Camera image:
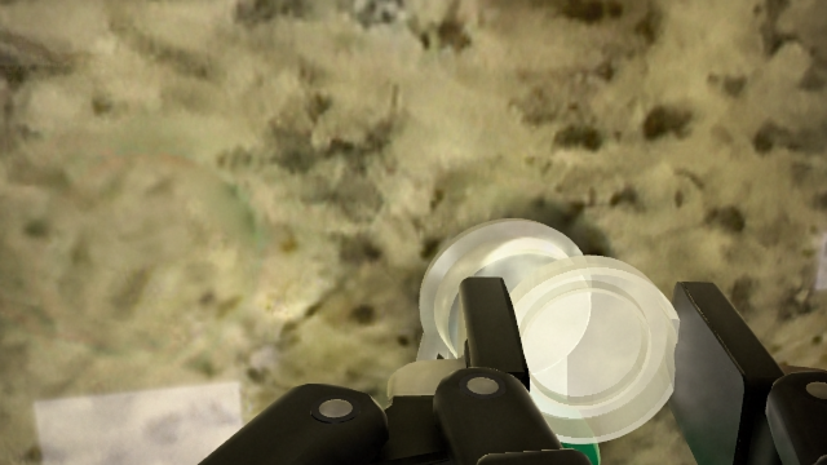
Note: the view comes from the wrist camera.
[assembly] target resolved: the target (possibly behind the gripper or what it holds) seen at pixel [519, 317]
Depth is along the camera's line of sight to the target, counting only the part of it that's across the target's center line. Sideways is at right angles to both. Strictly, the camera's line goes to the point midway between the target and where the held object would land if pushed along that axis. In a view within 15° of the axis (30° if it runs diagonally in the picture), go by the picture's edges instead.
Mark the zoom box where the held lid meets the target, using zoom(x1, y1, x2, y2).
zoom(340, 45, 760, 465)
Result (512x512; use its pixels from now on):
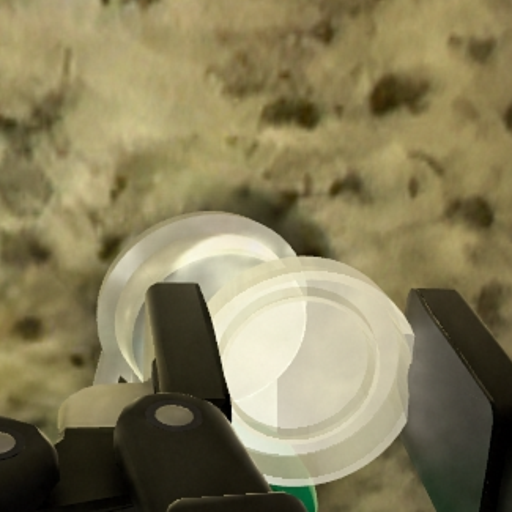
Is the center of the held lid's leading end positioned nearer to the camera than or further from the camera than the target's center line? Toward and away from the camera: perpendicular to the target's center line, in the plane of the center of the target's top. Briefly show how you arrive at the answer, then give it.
Leading end at (294, 359), target at (218, 332)
Gap along the axis ≈ 6.1 mm
Pushed straight on, it lands at (279, 340)
Its miss has a component of 41.9 px further from the camera
Scale that way ≈ 5.89 px/mm
Offset = 41.9 / 5.89 = 7.1 mm
Final answer: further
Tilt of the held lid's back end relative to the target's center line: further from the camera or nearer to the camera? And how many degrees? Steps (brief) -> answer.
If it were straight, the held lid would be seen about 35° from end-on
It's seen about 28° from end-on
Its back end leans 35 - 28 = 7° nearer to the camera, so its leading end points further from the camera
Final answer: nearer, 7°
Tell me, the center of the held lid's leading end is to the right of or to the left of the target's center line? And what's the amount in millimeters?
right, 6.3 mm
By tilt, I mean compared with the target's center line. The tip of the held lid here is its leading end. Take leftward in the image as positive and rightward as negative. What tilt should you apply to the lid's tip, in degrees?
7°
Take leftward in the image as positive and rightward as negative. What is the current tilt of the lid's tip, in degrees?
-7°
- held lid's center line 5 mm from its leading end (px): (300, 375)
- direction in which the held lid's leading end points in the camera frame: [-0.03, -0.33, 0.94]
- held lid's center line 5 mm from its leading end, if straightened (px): (307, 376)
